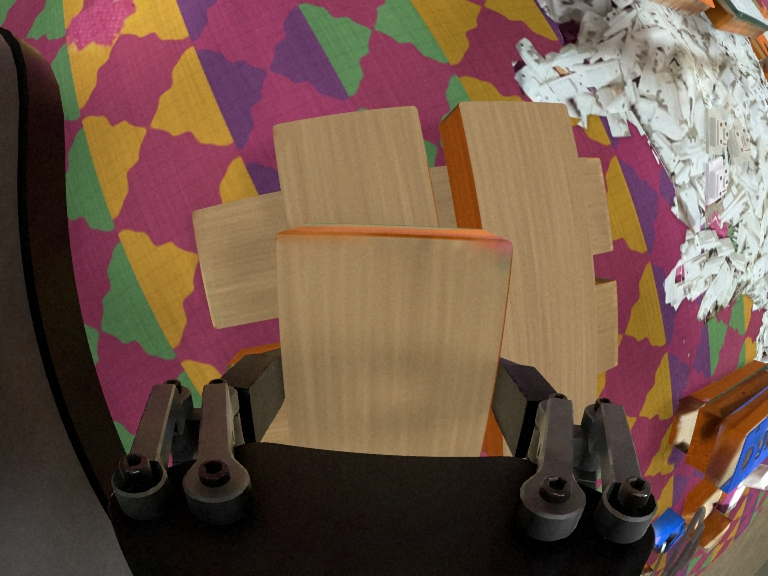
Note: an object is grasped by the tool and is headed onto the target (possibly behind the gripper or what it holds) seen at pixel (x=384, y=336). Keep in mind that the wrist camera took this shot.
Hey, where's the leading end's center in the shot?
(390, 347)

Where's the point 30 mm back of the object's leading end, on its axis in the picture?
(389, 378)

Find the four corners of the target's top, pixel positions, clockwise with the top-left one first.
(270, 124), (417, 104), (472, 491), (356, 520)

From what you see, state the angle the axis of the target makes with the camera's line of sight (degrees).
16 degrees

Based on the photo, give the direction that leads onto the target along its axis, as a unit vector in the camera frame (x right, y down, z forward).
[-0.15, -0.11, 0.98]

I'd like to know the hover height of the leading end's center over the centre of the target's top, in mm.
24 mm

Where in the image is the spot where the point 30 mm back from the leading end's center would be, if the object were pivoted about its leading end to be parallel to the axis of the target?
(404, 368)

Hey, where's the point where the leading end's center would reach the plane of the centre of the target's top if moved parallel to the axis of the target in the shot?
(383, 335)

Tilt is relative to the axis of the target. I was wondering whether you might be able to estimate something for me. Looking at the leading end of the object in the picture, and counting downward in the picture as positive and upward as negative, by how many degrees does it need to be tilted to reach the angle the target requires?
+8°

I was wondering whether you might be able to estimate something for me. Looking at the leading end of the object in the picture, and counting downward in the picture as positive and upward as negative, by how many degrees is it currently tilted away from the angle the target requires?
-8°

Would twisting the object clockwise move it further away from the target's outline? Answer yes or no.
Yes

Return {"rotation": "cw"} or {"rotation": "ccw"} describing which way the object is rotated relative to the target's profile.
{"rotation": "cw"}

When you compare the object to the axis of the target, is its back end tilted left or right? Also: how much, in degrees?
left, 11 degrees

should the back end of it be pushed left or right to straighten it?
right
